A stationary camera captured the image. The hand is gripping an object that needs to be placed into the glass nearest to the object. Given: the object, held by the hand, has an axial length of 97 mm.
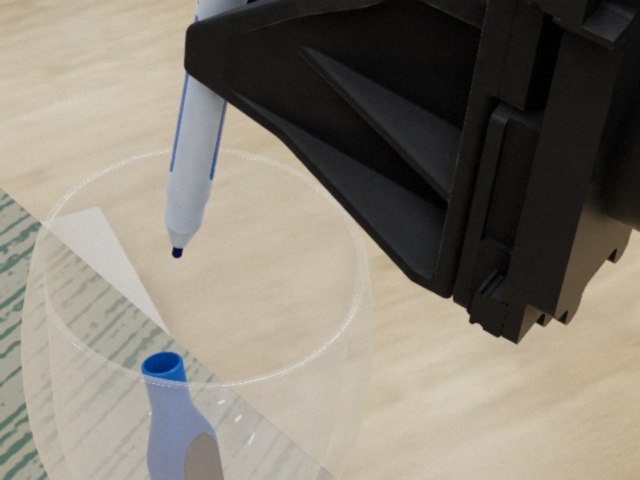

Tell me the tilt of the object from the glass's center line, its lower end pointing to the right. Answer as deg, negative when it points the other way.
-6
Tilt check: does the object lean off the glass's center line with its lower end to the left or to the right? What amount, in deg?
left, 6°
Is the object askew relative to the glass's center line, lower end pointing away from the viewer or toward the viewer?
away
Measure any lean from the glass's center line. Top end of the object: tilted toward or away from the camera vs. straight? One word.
toward
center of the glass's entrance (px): (201, 260)
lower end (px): (176, 256)
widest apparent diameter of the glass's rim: 316 px
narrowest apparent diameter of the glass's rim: 229 px
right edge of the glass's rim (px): (359, 265)
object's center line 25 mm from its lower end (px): (189, 184)
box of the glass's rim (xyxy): [44, 152, 358, 381]
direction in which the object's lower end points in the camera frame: [-0.17, 0.66, 0.74]
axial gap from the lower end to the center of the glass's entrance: 1.2 mm
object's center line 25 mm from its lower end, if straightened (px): (178, 180)
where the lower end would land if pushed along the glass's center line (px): (176, 259)
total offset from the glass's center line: 6.0 mm
